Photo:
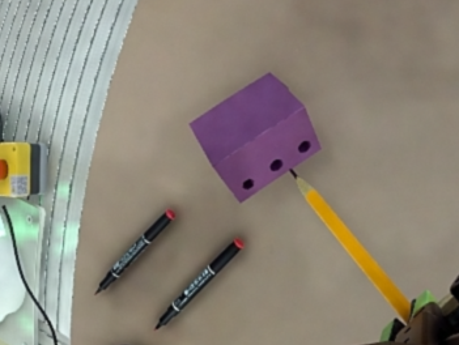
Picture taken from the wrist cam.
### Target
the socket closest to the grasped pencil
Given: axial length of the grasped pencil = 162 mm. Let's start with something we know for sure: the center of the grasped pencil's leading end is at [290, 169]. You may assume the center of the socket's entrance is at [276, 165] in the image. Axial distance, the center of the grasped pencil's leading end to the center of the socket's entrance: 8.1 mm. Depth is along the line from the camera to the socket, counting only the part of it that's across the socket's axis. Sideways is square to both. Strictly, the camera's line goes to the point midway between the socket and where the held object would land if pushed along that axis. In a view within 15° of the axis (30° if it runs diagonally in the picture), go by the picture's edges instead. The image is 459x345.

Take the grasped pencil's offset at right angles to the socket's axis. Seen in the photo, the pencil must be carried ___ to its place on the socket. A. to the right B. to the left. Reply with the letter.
B
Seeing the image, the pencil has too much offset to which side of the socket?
The right
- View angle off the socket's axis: 46°
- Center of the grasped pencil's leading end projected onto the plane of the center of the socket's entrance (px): [284, 161]
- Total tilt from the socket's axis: 1°
